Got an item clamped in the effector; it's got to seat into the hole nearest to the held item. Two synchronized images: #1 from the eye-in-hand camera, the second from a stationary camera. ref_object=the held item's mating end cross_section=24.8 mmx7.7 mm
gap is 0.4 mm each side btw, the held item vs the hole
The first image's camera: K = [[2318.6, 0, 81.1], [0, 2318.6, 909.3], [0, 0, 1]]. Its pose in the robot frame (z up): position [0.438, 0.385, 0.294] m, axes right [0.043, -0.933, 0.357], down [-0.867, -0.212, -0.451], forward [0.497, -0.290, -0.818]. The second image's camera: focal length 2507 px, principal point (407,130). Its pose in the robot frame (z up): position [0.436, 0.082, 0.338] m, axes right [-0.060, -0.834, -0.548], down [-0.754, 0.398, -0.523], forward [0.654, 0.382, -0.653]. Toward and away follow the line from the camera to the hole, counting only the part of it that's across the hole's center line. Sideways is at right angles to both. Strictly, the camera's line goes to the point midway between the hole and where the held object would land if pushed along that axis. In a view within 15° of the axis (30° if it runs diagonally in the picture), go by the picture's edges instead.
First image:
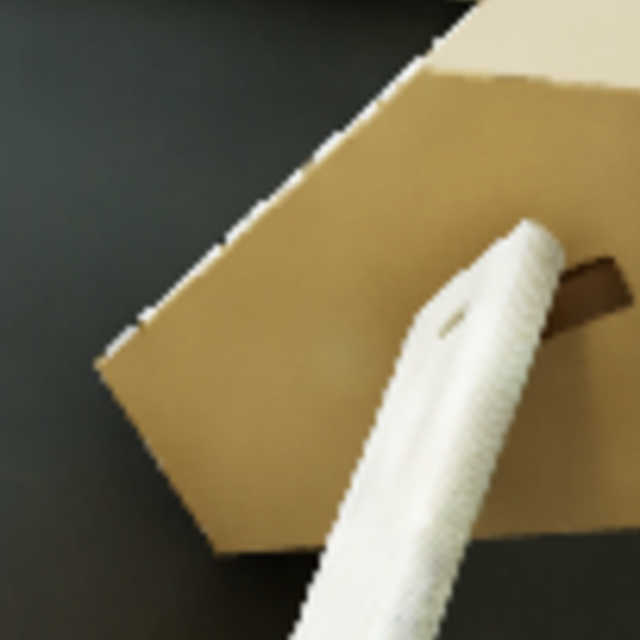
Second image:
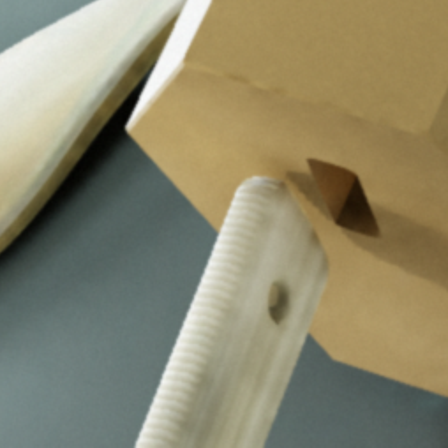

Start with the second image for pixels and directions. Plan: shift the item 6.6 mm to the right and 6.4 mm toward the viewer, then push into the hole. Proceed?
Not yet. Swing the item's back end 13 degrees away from the viewer, pivoting on its leading end. Roll it 13 degrees clockwise, as seen from its back end. Then make that move, and guide it straight in.
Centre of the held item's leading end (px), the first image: (492,277)
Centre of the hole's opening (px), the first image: (551,306)
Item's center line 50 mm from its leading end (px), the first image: (416,465)
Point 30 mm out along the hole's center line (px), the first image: (465,413)
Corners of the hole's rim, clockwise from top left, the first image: (467,309), (611,251), (639,303), (495,358)
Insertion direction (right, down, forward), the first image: [0.51, -0.64, 0.58]
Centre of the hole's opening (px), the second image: (345,199)
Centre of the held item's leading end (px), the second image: (292,214)
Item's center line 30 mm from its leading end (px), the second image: (225,372)
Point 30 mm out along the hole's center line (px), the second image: (269,370)
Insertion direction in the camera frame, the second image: [0.37, -0.85, 0.37]
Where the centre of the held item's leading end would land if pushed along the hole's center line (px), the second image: (301,194)
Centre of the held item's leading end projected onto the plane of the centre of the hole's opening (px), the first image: (503,265)
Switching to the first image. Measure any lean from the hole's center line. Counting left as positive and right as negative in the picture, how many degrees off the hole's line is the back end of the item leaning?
-10°
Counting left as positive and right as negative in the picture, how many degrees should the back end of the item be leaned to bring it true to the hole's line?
10°
